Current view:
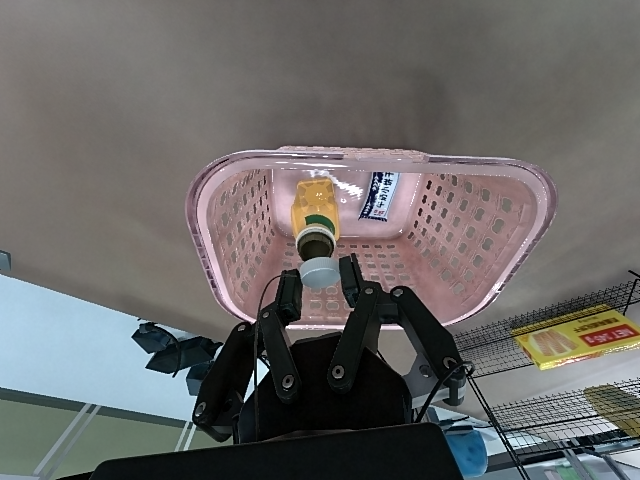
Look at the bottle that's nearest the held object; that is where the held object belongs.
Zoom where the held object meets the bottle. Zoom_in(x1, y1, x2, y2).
zoom_in(240, 220, 340, 320)
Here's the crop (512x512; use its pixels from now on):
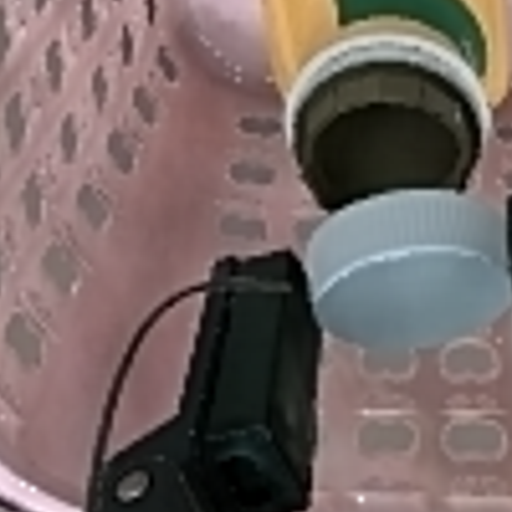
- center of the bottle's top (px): (386,167)
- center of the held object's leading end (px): (407,245)
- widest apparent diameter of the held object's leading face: 203 px
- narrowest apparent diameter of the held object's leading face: 105 px
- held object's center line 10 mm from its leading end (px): (413,292)
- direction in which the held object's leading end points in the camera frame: [-0.12, -0.78, 0.62]
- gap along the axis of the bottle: 9 mm
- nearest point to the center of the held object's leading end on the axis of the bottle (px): (386,197)
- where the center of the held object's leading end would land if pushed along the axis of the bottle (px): (407,214)
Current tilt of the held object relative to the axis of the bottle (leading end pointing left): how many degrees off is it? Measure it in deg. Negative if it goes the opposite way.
6
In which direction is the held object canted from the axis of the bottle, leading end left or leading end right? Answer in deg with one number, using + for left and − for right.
6
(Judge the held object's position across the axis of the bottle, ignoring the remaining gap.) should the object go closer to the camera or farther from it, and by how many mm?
closer to the camera, 12 mm
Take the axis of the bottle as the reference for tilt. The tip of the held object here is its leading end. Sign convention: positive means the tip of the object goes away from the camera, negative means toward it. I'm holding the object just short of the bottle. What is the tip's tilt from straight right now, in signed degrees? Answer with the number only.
-18
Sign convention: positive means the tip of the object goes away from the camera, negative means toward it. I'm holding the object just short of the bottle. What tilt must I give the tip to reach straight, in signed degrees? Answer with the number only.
18
